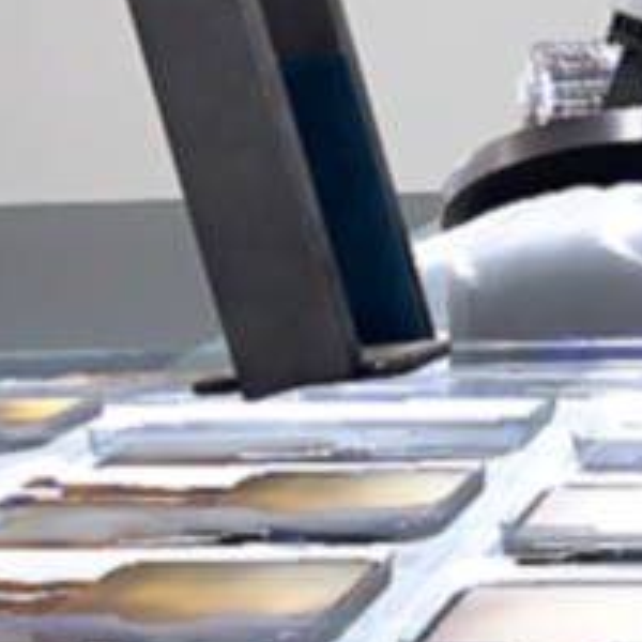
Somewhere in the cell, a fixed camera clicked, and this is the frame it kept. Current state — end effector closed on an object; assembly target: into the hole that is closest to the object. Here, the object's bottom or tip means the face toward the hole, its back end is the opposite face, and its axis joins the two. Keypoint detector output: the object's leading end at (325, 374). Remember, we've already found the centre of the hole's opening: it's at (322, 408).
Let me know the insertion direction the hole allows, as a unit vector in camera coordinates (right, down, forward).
[0.05, 1.00, 0.04]

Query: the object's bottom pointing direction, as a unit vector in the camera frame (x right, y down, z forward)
[0.12, 0.99, -0.03]

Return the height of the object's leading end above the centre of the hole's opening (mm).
5.0

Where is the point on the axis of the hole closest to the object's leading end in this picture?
(321, 378)

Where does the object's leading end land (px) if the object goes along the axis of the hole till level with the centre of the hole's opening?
(326, 404)

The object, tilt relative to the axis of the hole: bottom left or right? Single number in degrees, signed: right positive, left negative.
3.7

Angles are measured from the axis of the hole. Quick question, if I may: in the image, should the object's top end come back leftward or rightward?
It should come back 3.7° rightward.

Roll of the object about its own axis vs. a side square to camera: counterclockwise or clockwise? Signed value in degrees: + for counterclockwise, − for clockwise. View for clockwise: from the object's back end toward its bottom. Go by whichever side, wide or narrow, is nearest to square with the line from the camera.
-18.6

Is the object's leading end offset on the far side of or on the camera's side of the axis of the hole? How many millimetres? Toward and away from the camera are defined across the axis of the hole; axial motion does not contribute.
Can't tell exactly from this view: somewhere between 2.0 mm to the camera's side and 10.0 mm to the far side. I'd look again from closer, or from another side.

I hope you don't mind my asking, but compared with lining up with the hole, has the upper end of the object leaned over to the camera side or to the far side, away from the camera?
Far side

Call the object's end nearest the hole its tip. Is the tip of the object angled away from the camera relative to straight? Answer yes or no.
no

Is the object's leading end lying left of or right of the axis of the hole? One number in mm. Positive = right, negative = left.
0.7
